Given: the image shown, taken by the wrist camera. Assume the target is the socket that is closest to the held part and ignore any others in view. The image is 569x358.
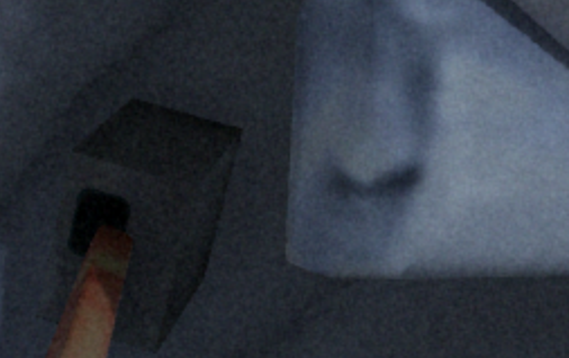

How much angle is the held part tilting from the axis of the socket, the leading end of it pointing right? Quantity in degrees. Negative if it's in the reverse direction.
-8
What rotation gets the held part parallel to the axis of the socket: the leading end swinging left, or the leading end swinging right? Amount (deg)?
8° right
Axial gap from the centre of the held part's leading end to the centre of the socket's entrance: 3.4 mm
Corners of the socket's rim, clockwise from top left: [82, 189], [129, 203], [115, 262], [69, 249]
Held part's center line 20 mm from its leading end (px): [99, 281]
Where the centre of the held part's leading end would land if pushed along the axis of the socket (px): [117, 235]
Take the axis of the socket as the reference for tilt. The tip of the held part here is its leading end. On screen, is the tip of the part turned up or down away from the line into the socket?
up
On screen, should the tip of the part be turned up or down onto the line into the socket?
down
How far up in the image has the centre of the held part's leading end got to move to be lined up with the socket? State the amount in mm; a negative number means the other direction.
+1.4
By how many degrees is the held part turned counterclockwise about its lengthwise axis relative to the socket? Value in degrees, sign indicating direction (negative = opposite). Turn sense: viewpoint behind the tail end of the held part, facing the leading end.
-17
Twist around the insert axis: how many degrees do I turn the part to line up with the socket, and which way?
17°, counterclockwise
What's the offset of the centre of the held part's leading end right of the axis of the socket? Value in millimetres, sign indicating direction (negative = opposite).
+3.5
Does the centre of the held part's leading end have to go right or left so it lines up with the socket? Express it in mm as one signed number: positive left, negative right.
+3.5
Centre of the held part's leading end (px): [112, 240]
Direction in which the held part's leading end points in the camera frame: [0.13, -0.40, 0.91]
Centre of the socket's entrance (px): [98, 226]
